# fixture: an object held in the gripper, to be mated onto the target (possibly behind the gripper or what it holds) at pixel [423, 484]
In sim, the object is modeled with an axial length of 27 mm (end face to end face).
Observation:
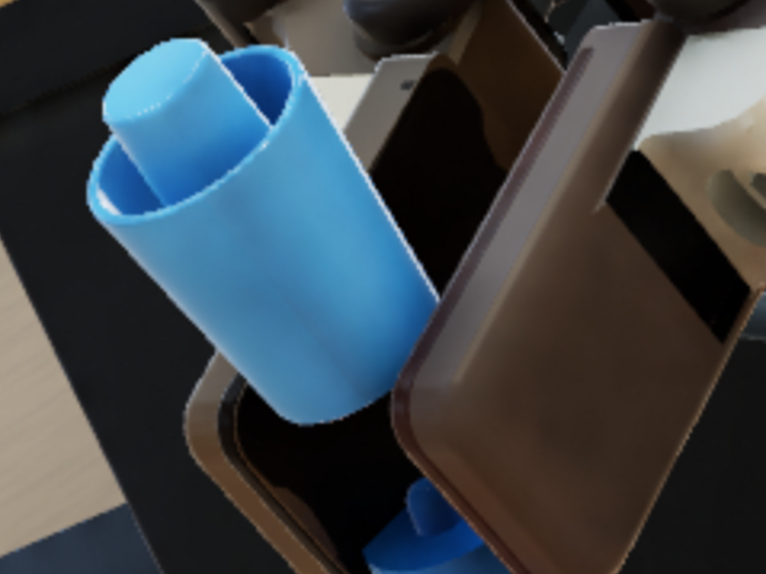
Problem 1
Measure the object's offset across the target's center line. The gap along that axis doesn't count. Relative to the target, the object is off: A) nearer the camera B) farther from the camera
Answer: A

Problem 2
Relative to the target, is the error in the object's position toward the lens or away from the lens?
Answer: Toward the lens

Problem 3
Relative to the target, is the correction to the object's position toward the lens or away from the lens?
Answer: Away from the lens

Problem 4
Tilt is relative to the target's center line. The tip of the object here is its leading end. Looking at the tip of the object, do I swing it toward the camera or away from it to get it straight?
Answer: Toward

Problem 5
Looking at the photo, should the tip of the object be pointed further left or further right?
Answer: It should be pointed further left.
